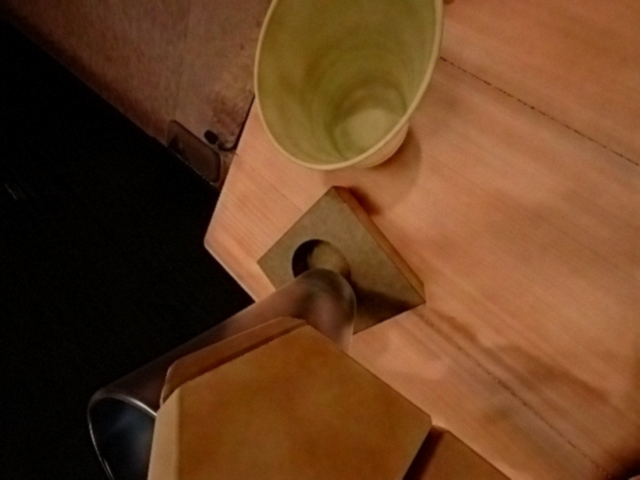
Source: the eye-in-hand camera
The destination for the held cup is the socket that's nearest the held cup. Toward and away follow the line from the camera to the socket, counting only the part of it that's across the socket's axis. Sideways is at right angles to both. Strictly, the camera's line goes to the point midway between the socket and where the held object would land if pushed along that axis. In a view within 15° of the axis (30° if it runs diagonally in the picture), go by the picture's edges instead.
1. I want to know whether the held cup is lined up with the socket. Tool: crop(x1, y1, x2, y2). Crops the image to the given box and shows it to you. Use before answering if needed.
crop(230, 200, 380, 350)
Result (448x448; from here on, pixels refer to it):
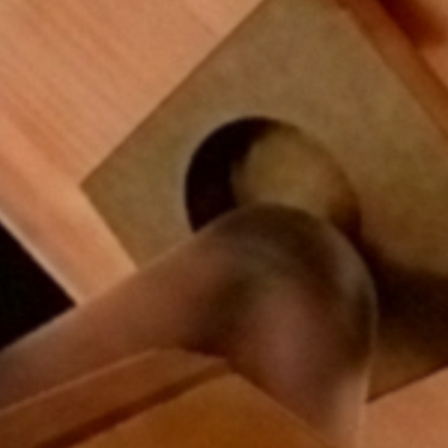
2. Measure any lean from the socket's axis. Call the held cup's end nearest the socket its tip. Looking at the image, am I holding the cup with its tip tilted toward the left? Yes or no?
Yes
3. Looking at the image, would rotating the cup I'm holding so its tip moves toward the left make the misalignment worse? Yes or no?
Yes
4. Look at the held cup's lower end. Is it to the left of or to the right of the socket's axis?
Right
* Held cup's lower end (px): [283, 289]
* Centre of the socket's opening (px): [266, 212]
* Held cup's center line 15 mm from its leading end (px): [261, 322]
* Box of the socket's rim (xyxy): [184, 117, 360, 301]
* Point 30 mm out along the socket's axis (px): [213, 257]
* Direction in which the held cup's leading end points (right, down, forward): [0.35, -0.23, 0.91]
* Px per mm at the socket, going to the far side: 2.9
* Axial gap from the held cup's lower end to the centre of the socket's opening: 2.0 cm
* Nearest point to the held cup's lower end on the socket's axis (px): [233, 240]
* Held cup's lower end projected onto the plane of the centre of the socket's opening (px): [311, 255]
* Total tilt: 4.7°
